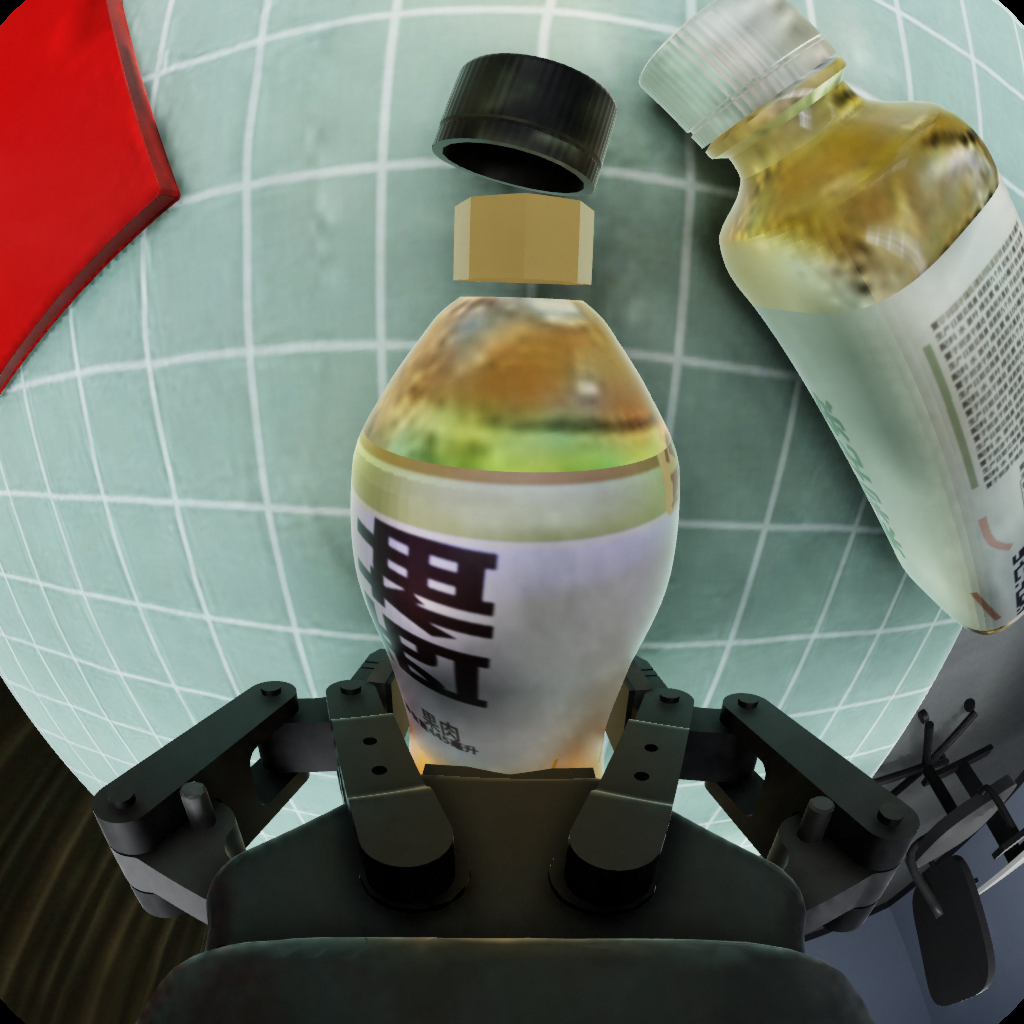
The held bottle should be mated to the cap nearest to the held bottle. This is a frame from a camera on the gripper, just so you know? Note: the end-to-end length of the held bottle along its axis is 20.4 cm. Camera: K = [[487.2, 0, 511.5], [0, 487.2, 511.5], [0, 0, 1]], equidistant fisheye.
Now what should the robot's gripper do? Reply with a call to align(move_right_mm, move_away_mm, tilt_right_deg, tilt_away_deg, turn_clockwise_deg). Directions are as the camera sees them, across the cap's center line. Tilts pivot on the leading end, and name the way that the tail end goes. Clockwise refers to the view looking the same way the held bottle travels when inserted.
align(-4.1, 0.4, -14, 1, 0)

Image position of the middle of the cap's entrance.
(513, 168)

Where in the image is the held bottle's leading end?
(524, 206)

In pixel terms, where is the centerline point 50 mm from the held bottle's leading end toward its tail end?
(516, 460)

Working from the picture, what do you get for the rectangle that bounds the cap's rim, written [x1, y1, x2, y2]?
[442, 142, 583, 193]

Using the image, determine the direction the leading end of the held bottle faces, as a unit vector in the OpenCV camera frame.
[0.03, -0.90, -0.43]

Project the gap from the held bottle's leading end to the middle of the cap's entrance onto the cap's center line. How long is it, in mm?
6.9 mm

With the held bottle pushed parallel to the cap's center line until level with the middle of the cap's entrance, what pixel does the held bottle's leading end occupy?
(534, 174)

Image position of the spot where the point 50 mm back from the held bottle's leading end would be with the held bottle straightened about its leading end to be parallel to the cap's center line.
(456, 452)
